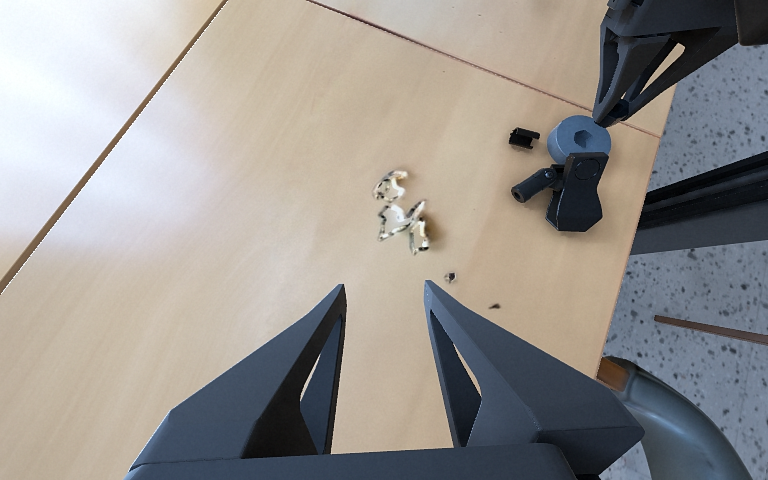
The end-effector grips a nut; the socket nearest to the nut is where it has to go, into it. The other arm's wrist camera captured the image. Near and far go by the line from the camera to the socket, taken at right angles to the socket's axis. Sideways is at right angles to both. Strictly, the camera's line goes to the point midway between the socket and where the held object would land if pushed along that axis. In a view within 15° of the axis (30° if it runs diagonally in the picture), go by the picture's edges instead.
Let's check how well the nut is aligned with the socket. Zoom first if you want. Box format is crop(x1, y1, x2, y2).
crop(530, 70, 630, 170)
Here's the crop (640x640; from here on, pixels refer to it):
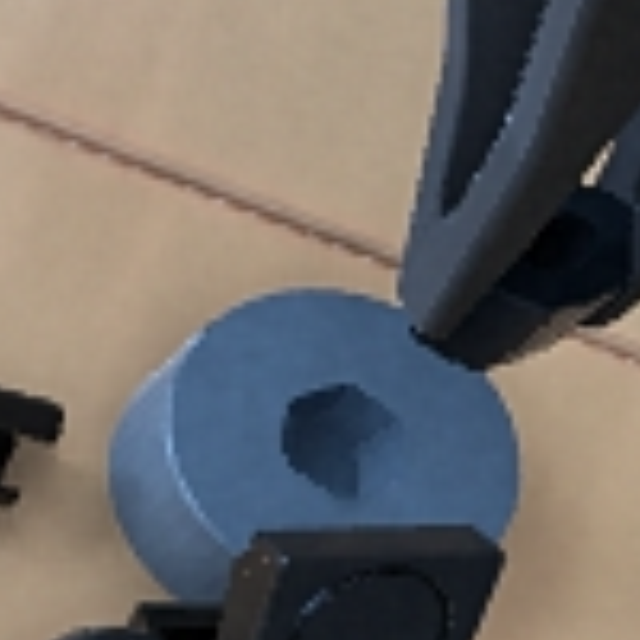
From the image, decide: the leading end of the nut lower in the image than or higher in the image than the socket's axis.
higher
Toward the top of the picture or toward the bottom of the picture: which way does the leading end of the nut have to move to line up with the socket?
down
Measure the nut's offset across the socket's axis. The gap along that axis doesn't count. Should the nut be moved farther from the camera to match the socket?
Yes
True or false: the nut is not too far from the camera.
True
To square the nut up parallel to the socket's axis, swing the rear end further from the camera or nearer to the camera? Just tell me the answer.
further
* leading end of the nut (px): (484, 311)
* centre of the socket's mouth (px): (344, 440)
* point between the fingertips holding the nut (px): (495, 316)
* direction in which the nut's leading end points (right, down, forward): [0.24, 0.12, 0.96]
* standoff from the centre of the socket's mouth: 30.9 mm
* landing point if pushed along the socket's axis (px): (317, 434)
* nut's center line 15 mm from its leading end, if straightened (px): (581, 238)
